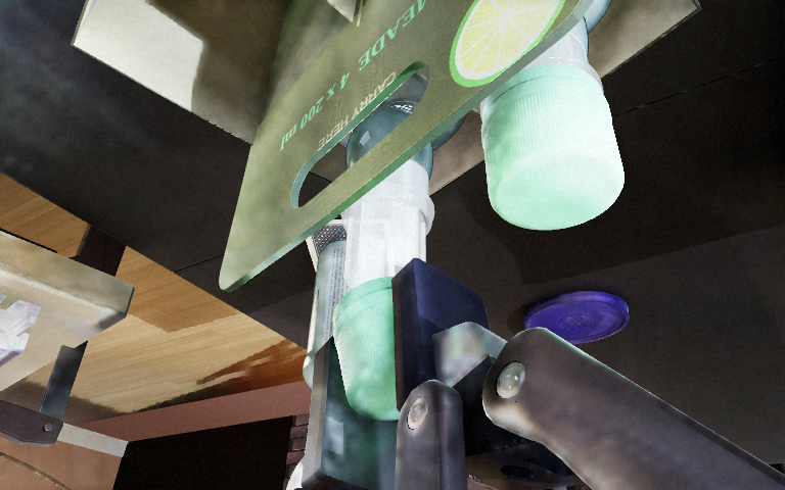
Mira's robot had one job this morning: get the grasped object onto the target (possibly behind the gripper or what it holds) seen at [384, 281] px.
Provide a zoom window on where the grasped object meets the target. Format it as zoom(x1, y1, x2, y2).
zoom(310, 210, 480, 380)
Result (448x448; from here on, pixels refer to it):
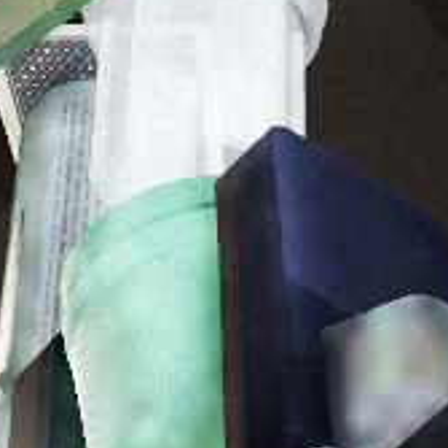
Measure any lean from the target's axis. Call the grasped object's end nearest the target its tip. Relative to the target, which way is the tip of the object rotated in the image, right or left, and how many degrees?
Left, 13 degrees
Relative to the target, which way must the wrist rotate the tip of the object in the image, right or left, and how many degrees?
Right, 13 degrees
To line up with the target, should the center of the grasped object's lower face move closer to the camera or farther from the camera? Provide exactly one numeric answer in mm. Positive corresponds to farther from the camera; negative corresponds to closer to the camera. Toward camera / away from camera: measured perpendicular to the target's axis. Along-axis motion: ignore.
-0.3
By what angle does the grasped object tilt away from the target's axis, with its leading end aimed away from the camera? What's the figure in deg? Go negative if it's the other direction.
13
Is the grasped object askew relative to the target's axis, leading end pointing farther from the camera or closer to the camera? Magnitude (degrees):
13° farther
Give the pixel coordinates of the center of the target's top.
(197, 187)
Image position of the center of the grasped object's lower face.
(194, 267)
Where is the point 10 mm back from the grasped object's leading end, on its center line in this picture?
(217, 354)
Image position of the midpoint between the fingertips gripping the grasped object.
(227, 299)
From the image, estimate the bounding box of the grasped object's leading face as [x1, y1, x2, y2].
[60, 172, 323, 352]
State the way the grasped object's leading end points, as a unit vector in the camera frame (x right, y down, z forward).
[-0.21, -0.67, 0.71]
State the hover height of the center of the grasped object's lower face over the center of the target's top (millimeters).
8.3
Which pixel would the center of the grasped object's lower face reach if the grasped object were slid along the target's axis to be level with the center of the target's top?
(197, 189)
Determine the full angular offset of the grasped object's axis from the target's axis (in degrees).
19
